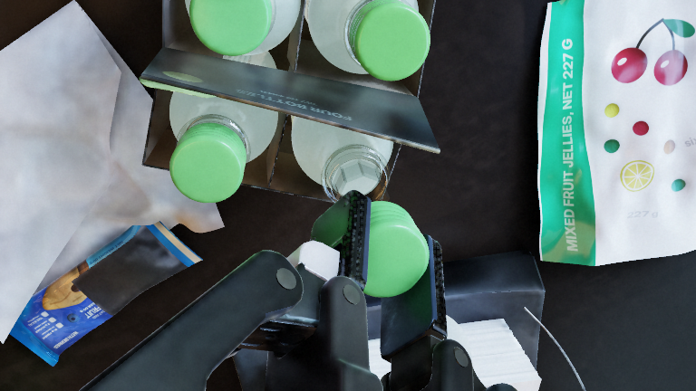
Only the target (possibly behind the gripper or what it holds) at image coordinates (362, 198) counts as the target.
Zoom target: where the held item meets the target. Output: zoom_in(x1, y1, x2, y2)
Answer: zoom_in(310, 130, 470, 290)
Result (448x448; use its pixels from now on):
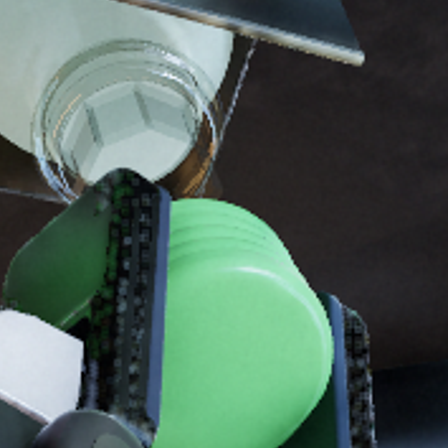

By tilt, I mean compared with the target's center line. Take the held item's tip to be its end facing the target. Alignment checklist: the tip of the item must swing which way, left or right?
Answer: right

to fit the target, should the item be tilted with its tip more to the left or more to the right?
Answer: right

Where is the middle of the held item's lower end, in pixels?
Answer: (183, 297)

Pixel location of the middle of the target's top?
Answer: (147, 191)

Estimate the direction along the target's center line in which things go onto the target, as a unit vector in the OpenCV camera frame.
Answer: [-0.11, -0.40, 0.91]

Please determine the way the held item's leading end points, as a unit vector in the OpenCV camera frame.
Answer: [-0.18, -0.38, 0.91]

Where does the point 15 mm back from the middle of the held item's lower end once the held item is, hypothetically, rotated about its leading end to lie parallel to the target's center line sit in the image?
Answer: (204, 362)

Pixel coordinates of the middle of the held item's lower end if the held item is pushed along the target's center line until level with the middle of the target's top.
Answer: (147, 188)
